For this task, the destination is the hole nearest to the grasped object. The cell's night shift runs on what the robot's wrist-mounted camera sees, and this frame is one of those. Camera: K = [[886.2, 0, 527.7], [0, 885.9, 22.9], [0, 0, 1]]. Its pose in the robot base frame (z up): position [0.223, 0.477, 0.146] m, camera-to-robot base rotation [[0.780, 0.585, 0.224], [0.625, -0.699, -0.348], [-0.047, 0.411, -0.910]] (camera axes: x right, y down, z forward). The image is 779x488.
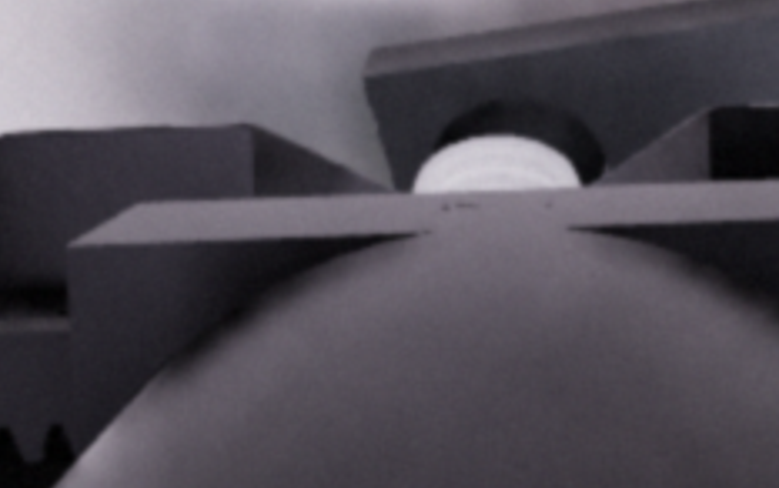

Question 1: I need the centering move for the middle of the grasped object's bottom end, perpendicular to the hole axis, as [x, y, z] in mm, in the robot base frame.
[2.7, 2.3, 0.0]
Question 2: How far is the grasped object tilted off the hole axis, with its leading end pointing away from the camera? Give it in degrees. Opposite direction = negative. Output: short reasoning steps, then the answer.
Leading end at [497, 190]
10 mm back along its center line: [497, 237]
If it were straight, that would be at [492, 225]
The difference has a component of 11.9 px away from the camera
At about 4.84 px/mm, that's 11.9 / 4.84 = 2.5 mm
Its rear end leans asin(2.5 / 10) = 14° that way, so its leading end points towards the camera
Answer: -14
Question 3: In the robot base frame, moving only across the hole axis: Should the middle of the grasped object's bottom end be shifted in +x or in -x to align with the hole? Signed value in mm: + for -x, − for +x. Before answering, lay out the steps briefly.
Move right ≈ 3.5 mm, along [0.84, 0.54, 0.00]
Move away from the camera ≈ -0.5 mm, along [0.54, -0.84, 0.00]
x: 3.5 × 0.84 + -0.5 × 0.54 = 2.7 mm
Answer: -2.7
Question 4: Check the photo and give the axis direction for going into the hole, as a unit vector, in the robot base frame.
[0.00, 0.00, -1.00]
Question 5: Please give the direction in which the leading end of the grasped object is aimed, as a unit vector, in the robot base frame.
[-0.23, 0.15, -0.96]
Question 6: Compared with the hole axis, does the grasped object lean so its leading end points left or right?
Left
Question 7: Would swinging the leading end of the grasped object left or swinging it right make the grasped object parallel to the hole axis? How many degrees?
Right, 6°
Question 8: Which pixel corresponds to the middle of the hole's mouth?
[518, 175]
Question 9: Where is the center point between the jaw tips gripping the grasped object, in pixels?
[506, 223]
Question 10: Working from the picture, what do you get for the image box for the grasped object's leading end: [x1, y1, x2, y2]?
[414, 133, 579, 242]
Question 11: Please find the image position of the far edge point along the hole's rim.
[509, 246]
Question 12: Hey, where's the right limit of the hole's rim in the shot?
[606, 186]
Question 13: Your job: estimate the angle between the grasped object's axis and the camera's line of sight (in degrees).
50°
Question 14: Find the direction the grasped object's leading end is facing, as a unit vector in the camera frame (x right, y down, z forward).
[-0.04, -0.63, 0.77]
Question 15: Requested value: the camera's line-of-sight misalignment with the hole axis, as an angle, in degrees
34°
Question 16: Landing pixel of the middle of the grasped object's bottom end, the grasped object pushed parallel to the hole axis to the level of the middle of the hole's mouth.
[499, 176]
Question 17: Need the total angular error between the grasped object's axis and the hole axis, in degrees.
16°
